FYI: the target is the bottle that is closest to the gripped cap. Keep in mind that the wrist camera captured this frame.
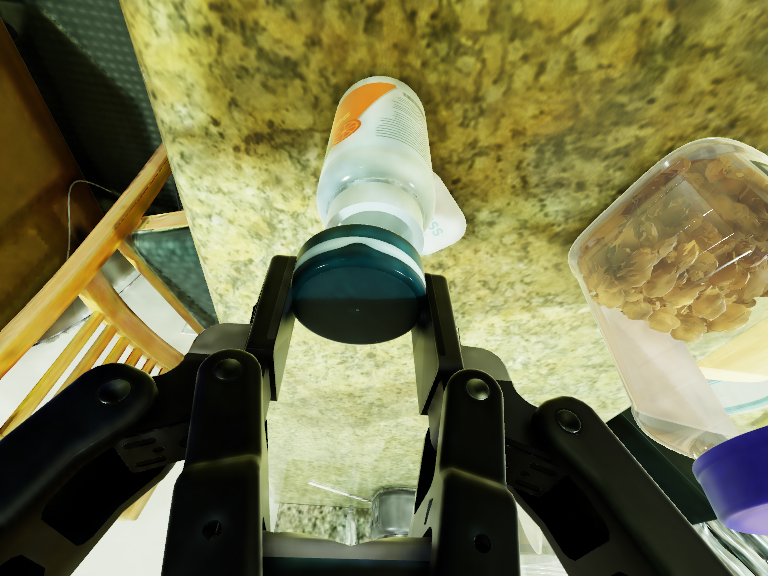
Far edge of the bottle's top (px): (370, 278)
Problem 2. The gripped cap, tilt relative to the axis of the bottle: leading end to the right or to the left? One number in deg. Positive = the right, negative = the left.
-1.3
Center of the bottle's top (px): (373, 244)
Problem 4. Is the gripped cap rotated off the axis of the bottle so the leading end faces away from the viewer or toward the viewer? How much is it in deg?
Toward, 0.1°
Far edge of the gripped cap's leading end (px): (357, 312)
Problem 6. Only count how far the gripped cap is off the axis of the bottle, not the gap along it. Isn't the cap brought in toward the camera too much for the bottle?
Yes
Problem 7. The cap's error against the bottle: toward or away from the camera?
Toward
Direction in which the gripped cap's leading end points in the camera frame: [0.01, -0.75, 0.66]
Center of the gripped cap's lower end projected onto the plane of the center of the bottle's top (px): (365, 223)
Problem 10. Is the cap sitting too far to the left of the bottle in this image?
Yes
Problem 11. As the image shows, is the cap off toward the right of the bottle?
No
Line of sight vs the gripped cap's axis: 46.5°
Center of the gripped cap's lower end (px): (360, 273)
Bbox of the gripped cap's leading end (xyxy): [295, 223, 424, 312]
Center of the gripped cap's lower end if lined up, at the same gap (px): (370, 294)
